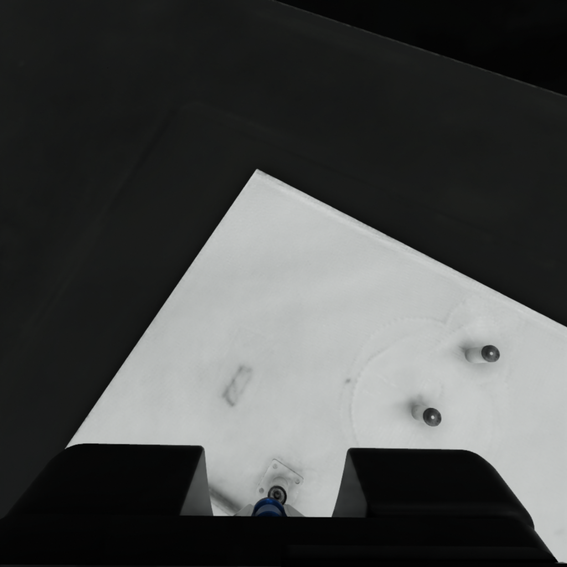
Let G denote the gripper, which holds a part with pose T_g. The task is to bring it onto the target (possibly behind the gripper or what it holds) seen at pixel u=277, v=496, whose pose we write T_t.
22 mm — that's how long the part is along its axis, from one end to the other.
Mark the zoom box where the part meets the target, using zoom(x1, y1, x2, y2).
zoom(210, 457, 320, 567)
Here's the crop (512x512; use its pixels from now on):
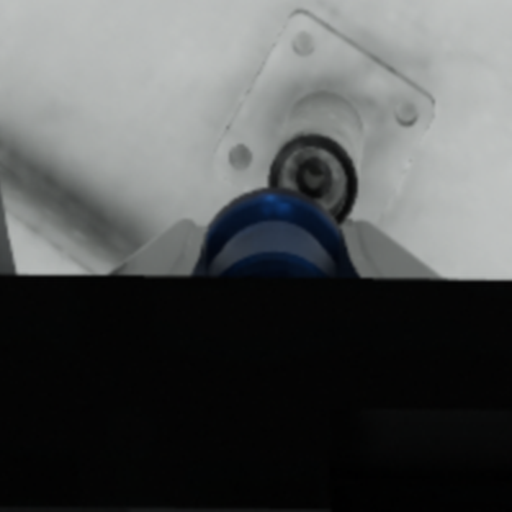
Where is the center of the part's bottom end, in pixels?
(272, 275)
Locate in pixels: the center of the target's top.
(312, 186)
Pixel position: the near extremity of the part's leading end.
(292, 187)
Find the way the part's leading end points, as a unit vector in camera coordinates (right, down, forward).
[-0.04, 0.26, 0.97]
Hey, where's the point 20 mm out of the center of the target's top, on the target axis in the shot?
(294, 270)
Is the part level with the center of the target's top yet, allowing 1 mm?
no
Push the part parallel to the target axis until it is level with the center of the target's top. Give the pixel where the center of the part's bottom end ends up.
(276, 259)
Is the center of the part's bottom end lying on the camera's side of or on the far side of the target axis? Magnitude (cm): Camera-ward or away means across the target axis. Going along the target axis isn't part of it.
0.67 cm to the far side
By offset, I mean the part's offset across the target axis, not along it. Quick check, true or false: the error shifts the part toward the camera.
False
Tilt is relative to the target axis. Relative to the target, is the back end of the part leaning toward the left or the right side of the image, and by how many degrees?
Toward the right side, 5.2 degrees
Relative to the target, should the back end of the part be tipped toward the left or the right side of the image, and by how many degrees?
Toward the left side, 5.2 degrees
